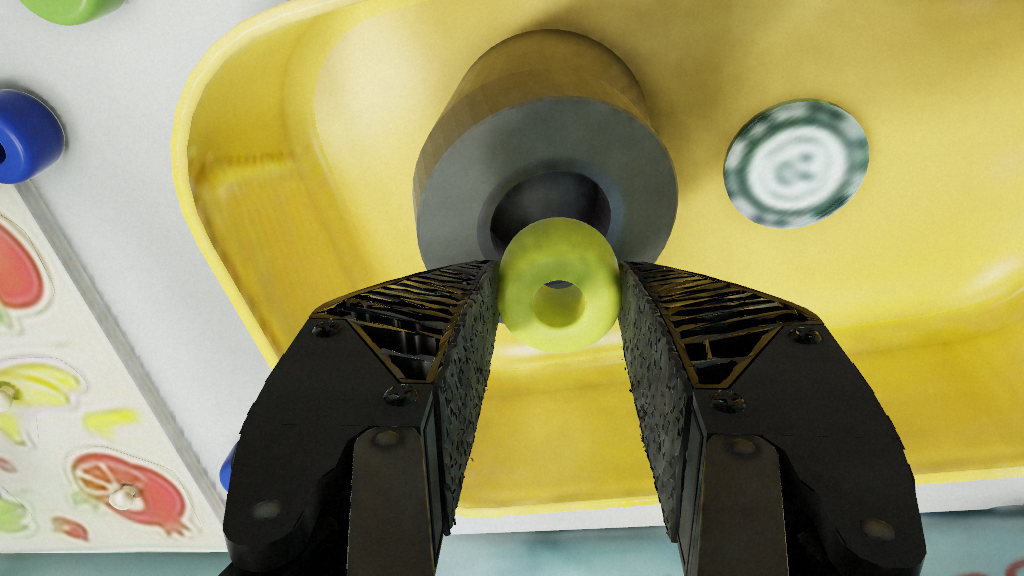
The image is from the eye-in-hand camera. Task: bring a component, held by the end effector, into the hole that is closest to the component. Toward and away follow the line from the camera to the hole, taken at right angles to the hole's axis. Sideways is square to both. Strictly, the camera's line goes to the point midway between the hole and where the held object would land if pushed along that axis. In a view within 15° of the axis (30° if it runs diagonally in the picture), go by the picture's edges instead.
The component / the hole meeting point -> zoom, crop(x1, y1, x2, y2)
crop(440, 100, 680, 340)
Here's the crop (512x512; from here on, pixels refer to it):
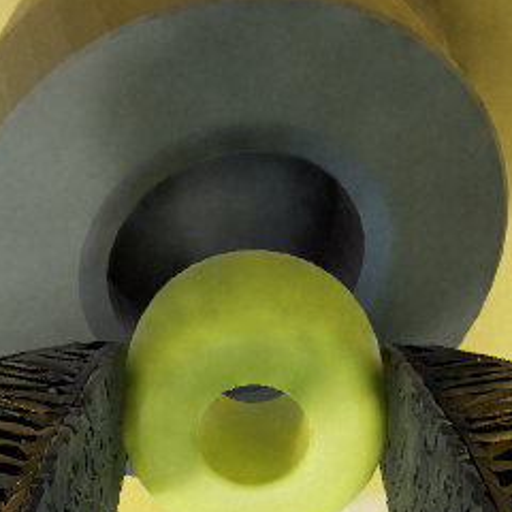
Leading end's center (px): (253, 355)
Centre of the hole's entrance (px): (237, 268)
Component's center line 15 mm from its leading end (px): (253, 418)
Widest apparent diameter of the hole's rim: 264 px
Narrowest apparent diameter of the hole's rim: 216 px
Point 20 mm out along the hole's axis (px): (279, 369)
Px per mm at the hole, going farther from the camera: 7.2
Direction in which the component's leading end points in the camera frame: [0.06, -0.46, 0.88]
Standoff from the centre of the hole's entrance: 8.2 mm
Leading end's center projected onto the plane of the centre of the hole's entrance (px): (237, 315)
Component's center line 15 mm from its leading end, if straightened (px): (286, 437)
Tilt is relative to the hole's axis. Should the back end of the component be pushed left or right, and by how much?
Right, 9°
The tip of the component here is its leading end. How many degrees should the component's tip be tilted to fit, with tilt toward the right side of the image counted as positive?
-9°
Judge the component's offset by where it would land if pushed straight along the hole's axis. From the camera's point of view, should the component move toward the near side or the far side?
Toward the near side.
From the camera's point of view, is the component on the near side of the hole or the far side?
The far side.
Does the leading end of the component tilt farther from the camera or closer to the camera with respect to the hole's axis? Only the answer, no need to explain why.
Farther
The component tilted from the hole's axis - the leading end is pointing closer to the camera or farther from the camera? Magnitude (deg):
Farther, 14°
